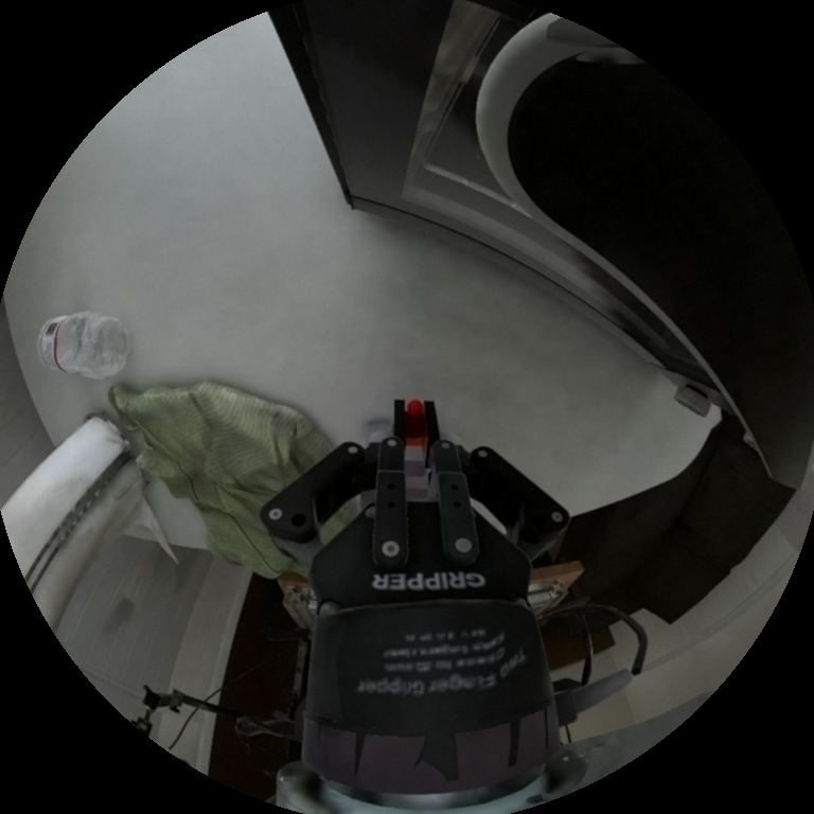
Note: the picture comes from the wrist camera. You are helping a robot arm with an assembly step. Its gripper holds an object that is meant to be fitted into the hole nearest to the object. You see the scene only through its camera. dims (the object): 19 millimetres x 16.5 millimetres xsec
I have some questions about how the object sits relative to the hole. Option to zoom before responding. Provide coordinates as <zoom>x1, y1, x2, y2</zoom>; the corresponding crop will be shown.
<zoom>340, 370, 470, 500</zoom>
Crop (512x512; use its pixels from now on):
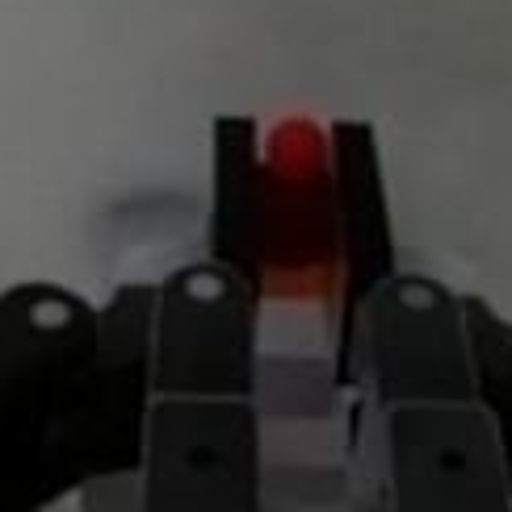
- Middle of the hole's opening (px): (287, 386)
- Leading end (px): (282, 275)
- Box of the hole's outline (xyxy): [230, 354, 348, 419]
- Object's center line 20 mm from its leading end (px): (293, 178)
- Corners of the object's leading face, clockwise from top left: (226, 244), (333, 246), (342, 308), (228, 306)
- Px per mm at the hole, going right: 5.7
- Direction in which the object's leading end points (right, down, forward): [-0.07, 0.82, 0.57]
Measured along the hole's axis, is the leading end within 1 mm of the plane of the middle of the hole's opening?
No
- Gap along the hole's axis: 23.7 mm
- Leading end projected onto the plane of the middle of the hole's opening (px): (271, 384)
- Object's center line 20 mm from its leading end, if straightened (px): (293, 170)
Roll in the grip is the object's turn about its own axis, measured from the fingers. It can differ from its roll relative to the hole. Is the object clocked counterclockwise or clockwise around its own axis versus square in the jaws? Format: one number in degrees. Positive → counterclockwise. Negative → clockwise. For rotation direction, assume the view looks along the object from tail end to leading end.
1.7
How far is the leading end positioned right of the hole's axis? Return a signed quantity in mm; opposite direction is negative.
-2.8
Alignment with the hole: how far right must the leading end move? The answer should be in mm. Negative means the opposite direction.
2.8
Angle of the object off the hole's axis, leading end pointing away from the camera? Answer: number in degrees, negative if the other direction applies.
6.8
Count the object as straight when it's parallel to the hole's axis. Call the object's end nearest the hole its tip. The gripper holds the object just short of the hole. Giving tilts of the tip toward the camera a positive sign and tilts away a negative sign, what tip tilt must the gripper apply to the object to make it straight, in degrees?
+6.8°
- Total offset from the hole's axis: 2.9 mm
